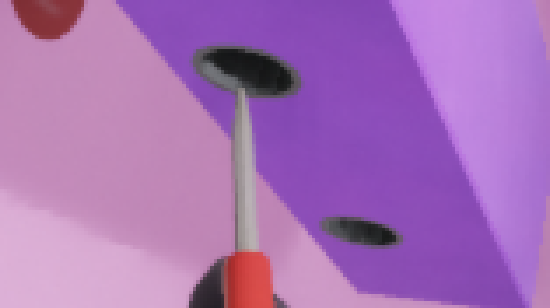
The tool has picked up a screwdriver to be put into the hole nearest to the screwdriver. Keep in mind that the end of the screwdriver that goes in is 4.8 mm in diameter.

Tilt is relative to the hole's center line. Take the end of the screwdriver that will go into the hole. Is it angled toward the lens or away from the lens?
Away from the lens
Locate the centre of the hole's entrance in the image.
[246, 72]
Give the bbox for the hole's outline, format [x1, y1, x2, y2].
[200, 49, 292, 94]
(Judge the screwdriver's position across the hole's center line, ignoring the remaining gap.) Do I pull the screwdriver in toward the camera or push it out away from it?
Pull it in toward the camera, 3 mm.
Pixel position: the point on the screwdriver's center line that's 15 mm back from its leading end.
[244, 202]
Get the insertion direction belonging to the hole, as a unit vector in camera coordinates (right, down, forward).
[0.25, -0.91, 0.32]
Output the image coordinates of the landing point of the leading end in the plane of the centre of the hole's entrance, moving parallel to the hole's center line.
[242, 84]
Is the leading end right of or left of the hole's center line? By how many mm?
0 mm
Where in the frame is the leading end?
[240, 90]
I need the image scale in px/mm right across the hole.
9.2
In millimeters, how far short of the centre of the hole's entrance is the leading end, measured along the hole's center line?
1 mm
